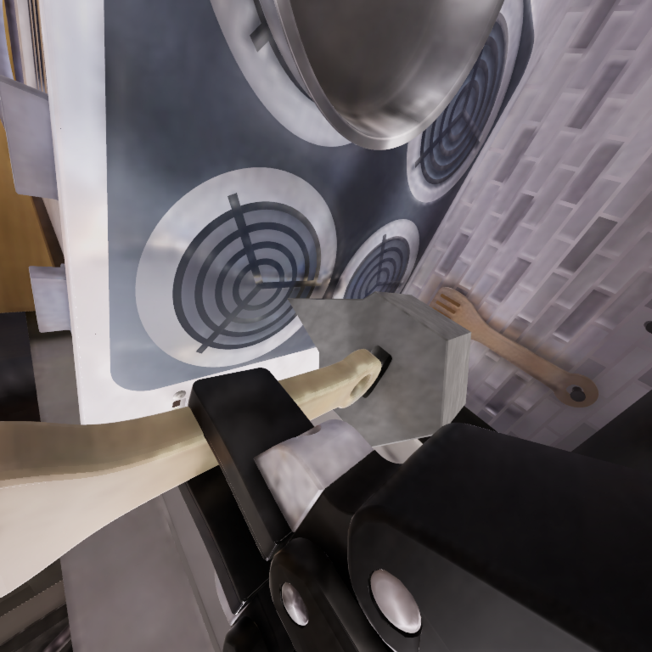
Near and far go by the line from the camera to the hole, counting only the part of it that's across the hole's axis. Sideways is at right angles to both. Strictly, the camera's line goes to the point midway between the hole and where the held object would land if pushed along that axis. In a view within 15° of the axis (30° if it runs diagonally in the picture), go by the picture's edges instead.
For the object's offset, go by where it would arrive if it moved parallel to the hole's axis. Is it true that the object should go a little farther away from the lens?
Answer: Yes

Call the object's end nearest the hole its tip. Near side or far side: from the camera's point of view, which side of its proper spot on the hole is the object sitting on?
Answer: Near side

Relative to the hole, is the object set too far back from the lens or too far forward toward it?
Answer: Too far forward toward the lens, 2 mm.
